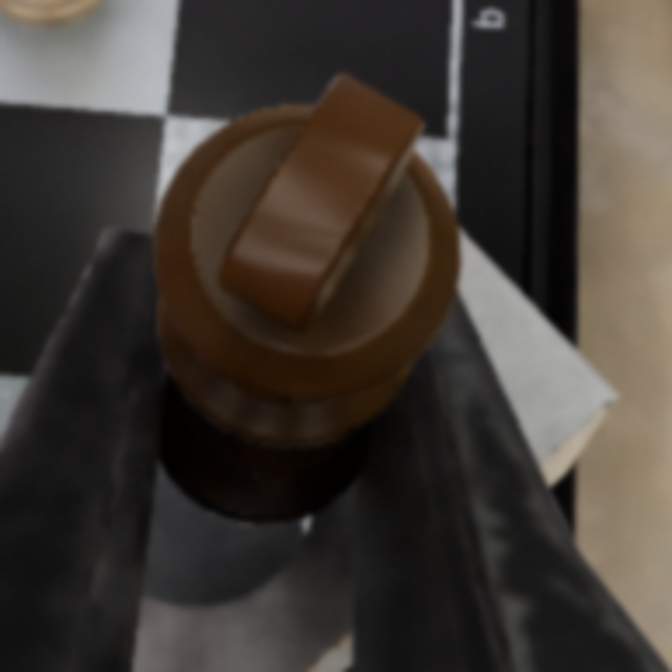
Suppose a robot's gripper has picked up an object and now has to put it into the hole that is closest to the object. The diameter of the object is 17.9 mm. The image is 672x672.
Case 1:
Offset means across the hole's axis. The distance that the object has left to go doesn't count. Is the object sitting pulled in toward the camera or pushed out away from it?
Pushed out away from the camera, 2.9 mm.

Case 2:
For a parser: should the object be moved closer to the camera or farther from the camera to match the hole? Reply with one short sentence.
It should be moved closer to the camera.

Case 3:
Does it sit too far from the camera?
Yes.

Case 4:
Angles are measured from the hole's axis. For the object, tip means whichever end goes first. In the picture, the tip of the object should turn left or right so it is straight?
right

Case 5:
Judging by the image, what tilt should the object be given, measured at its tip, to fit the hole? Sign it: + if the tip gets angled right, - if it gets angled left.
3°

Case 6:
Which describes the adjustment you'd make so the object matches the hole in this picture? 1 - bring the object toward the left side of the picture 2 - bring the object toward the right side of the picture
1

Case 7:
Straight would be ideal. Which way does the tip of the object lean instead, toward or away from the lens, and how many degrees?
Away from the lens, 5°

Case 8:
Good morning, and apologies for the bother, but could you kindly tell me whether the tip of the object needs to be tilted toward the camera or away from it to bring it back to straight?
Toward

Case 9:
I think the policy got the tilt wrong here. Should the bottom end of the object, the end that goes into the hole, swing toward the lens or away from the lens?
toward
